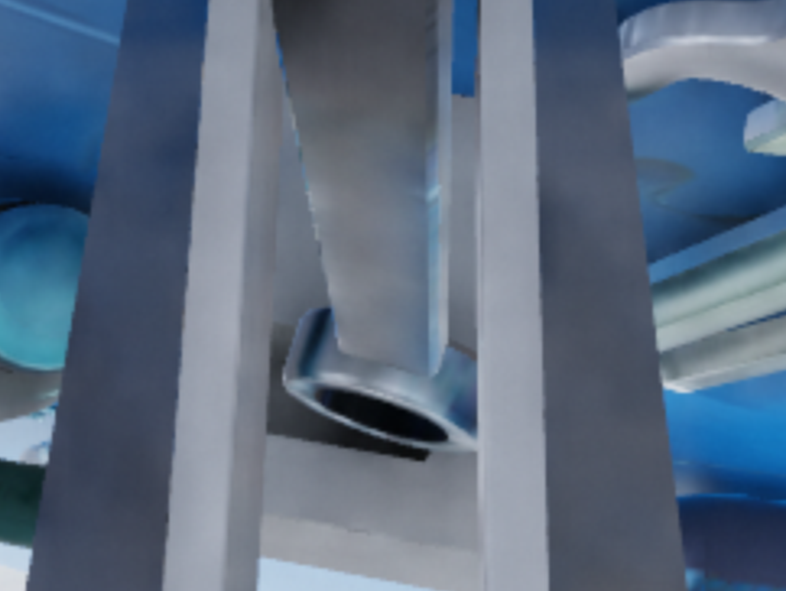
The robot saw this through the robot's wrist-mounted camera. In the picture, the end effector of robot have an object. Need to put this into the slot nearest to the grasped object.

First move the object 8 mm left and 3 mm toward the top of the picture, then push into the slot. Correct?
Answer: No. Turn the object 6 deg counterclockwise, as seen from its back end. Then make that move, and slide it straight in.

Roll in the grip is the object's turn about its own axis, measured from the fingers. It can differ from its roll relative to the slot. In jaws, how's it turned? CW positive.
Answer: +16°

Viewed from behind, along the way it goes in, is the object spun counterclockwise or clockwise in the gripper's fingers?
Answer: clockwise
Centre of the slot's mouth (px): (322, 386)
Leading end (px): (396, 406)
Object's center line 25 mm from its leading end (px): (388, 344)
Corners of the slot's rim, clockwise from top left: (217, 312), (450, 352), (431, 463), (193, 420)

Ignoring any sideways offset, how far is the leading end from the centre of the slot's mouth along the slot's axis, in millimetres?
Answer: Can't tell exactly from nearly end-on: roughly 0 to 15 mm. A look from the side would settle it.
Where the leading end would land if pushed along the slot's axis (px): (398, 416)
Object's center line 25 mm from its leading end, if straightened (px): (384, 345)
